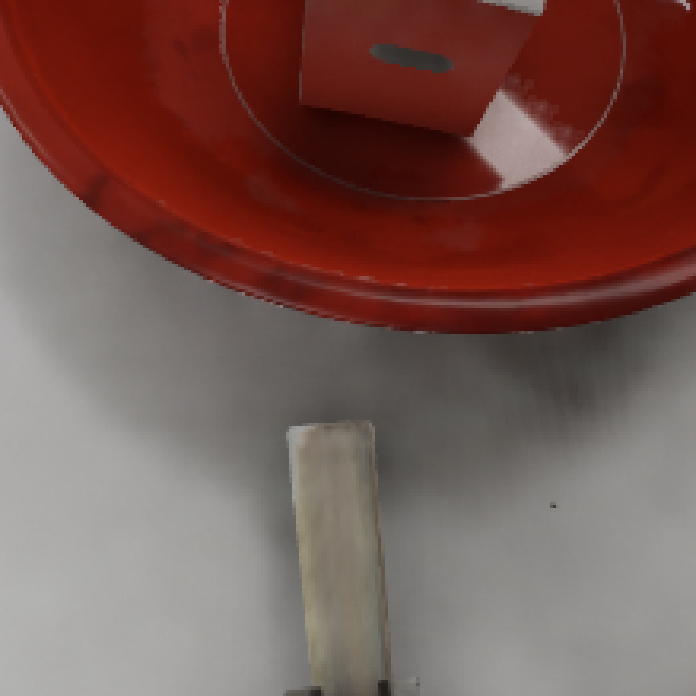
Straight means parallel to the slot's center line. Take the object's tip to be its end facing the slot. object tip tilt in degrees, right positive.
-14
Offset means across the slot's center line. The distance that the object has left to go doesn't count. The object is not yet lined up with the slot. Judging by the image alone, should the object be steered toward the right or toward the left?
Toward the right
